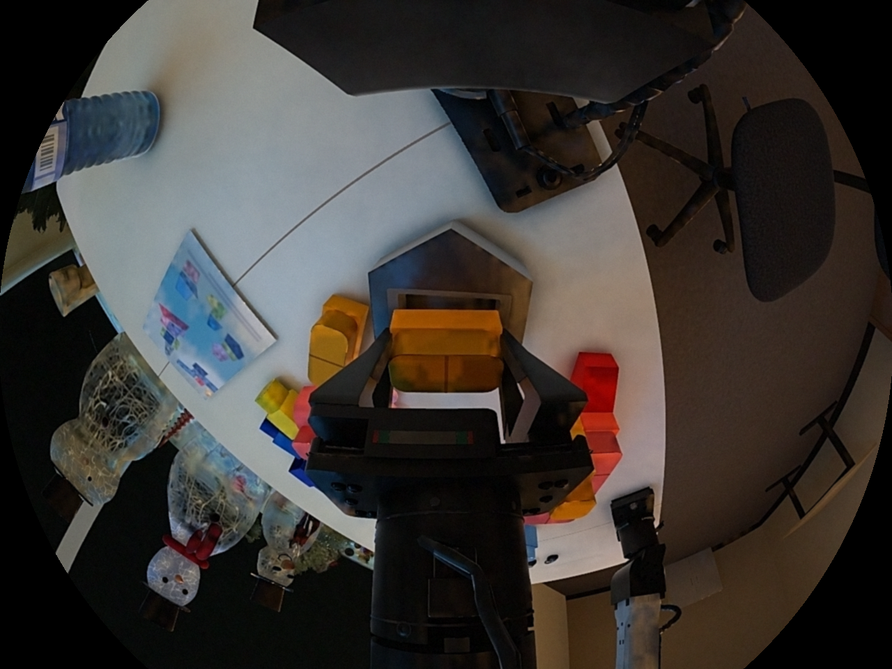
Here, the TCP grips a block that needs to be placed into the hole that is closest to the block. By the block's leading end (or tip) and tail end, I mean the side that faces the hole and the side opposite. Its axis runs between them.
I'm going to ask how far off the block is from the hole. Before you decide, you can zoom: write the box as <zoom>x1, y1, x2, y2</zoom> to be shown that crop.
<zoom>340, 220, 560, 440</zoom>
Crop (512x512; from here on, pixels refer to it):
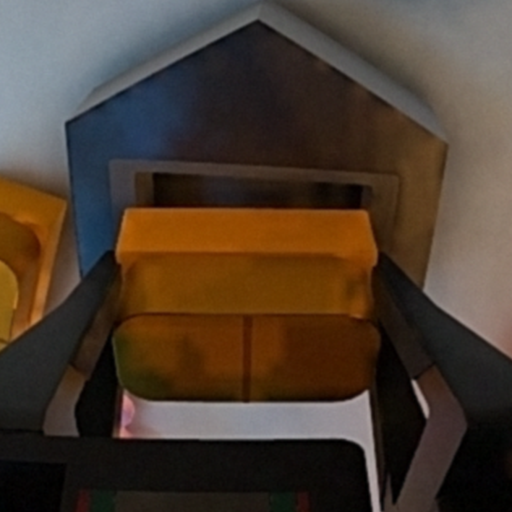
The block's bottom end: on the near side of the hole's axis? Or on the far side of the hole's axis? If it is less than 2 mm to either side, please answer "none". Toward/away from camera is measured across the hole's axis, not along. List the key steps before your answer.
Leading end at (245, 256), hole at (250, 230)
Gap along the axis ≈ 7.3 mm
Pushed straight in, it lands at (247, 242)
Its miss has a component of 12.7 px to the far side
Scale that way ≈ 3.17 px/mm
Offset = 12.7 / 3.17 = 4.0 mm
=> far side
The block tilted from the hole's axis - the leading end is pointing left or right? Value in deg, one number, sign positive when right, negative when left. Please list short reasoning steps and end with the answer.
Leading end at (245, 256)
30 mm back along its center line: (246, 333)
If it were straight, that would be at (235, 324)
The difference has a component of 12.9 px right
At about 4.29 px/mm, that's 12.9 / 4.29 = 3.0 mm
Its tail end leans asin(3.0 / 30) = 6° that way, so its leading end points left
=> -6
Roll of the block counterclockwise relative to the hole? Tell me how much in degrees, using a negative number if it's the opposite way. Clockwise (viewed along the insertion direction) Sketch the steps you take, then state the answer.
Across its leading end, its midline runs from (129, 256) to (361, 257)
Matched to the hole, that would run from (129, 255) to (361, 258)
So it's rolled about 0°
=> 0
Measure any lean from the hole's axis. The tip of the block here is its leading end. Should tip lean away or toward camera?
away
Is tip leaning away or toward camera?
toward
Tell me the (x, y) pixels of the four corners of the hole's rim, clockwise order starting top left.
(133, 171), (372, 185), (360, 286), (139, 272)
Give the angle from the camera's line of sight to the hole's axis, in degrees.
30 deg
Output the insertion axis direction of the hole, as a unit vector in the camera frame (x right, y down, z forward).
[0.08, -0.53, 0.84]
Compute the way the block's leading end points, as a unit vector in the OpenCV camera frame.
[-0.01, -0.61, 0.79]
